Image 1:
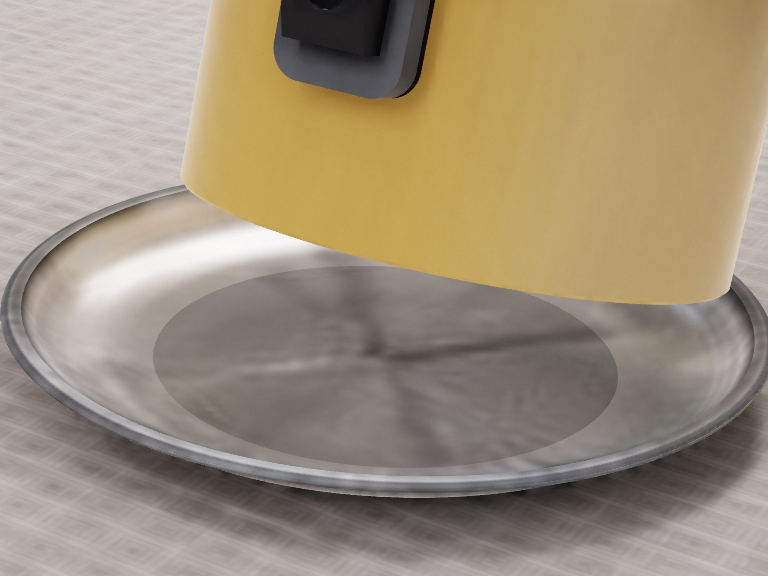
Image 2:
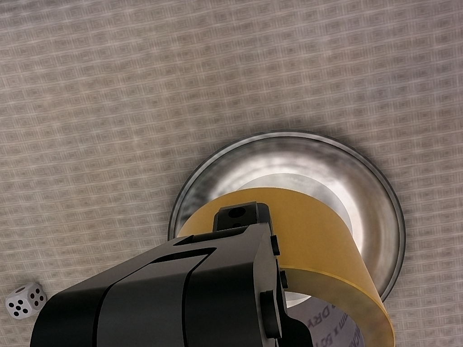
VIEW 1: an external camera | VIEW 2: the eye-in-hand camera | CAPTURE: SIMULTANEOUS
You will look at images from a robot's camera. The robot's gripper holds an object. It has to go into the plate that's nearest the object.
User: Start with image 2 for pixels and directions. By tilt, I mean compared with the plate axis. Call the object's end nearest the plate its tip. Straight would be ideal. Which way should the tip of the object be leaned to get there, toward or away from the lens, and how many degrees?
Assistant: Away from the lens, 15°
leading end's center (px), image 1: (454, 228)
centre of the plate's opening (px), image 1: (389, 299)
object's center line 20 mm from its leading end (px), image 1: (477, 116)
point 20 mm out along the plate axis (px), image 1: (394, 196)
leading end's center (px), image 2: (263, 264)
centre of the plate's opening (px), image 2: (284, 248)
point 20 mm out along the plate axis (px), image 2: (287, 264)
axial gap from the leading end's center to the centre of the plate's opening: 17.5 mm
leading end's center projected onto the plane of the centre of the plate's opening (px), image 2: (262, 249)
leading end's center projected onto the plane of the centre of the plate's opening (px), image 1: (448, 319)

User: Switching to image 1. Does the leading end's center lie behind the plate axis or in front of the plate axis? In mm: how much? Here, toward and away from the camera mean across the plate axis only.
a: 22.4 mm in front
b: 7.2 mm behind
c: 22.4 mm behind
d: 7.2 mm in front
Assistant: d

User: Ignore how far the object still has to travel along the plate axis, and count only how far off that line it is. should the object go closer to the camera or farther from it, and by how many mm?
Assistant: farther from the camera, 7.2 mm
